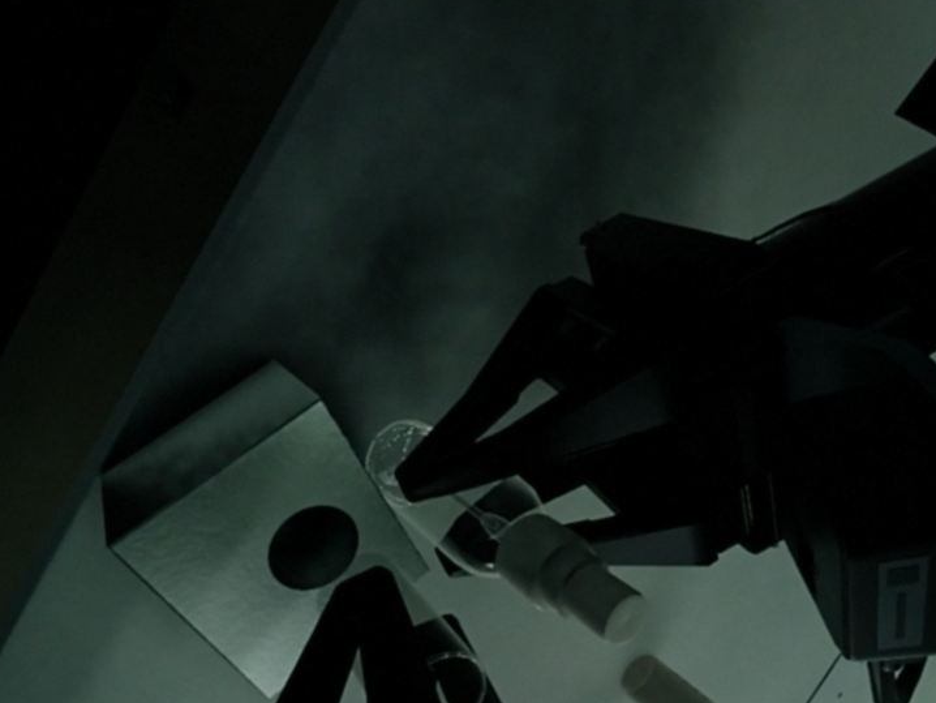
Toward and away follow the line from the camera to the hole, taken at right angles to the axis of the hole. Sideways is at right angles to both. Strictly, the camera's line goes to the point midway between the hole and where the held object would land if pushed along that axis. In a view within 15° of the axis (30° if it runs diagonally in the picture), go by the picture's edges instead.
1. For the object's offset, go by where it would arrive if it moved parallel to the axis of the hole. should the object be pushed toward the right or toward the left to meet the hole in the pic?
toward the left

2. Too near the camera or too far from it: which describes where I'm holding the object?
Too far from it.
